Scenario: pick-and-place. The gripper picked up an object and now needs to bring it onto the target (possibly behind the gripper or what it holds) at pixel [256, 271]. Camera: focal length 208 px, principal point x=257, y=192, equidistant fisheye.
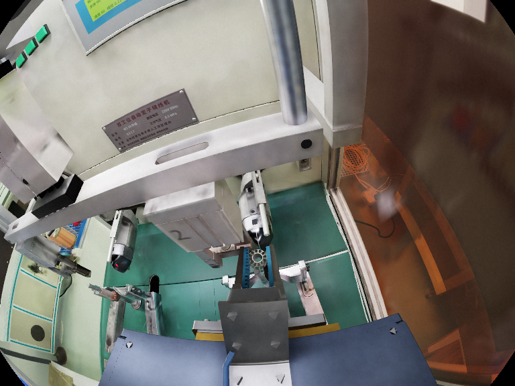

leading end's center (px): x=257, y=261
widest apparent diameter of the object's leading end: 18 px
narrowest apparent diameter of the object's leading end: 17 px
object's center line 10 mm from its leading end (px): x=257, y=258
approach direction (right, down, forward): [0.21, 0.59, 0.78]
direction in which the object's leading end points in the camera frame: [0.04, 0.61, 0.79]
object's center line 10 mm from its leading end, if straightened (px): x=255, y=258
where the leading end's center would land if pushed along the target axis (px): x=261, y=266
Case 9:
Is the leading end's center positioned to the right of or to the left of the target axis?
right
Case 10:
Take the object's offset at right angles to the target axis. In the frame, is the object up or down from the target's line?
It's up from the line in the frame.
